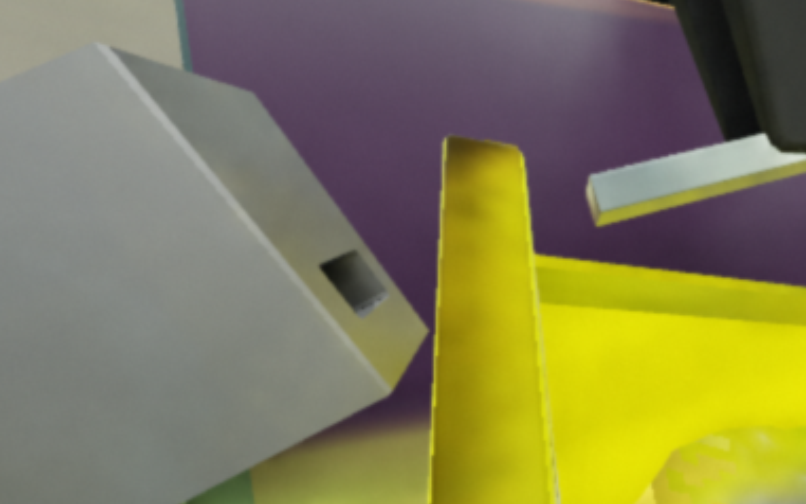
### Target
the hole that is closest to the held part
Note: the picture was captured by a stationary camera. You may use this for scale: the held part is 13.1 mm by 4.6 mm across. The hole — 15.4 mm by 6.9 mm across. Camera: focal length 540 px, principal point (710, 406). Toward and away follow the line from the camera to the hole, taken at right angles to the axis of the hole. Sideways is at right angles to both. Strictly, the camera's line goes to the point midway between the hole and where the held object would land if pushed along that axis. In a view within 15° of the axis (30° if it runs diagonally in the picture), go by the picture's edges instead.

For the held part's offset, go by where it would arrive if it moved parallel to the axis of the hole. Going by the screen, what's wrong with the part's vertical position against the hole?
It's low

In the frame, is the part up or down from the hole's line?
It's down from the line in the frame.

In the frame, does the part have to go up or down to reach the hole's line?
It has to go up in the frame.

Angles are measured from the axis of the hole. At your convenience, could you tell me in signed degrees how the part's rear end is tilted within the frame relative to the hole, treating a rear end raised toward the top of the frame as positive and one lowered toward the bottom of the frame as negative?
-12°

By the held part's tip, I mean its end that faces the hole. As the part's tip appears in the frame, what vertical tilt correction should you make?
Tip tilted down
